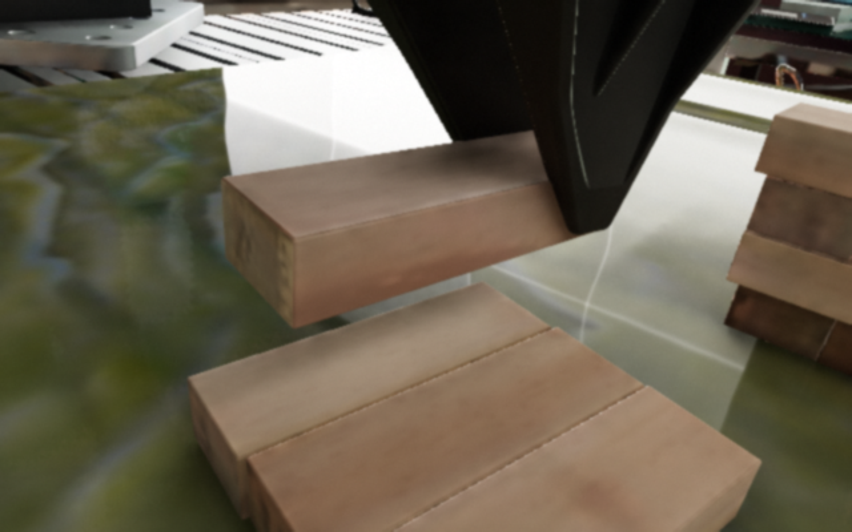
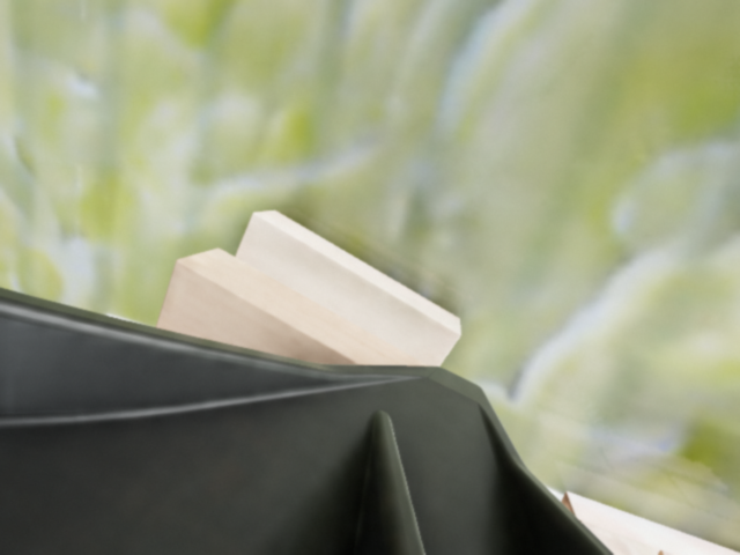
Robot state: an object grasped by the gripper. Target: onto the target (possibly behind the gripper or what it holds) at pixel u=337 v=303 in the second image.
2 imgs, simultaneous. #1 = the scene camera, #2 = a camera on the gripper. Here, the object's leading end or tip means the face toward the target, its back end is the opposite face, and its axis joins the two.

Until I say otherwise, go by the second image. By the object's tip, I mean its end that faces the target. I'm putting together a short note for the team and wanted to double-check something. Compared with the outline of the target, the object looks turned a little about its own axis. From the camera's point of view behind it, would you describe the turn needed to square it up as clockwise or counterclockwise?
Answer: Clockwise
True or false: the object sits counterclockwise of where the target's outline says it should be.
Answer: True.
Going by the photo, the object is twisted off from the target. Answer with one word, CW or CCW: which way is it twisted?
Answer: CCW
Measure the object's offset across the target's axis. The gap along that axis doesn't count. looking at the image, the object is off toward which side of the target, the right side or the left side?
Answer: the right side
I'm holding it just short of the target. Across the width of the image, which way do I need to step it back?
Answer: To the left.
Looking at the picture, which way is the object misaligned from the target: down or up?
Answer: Down
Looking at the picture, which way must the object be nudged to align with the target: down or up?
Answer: Up
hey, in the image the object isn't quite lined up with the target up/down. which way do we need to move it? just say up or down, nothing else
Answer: up
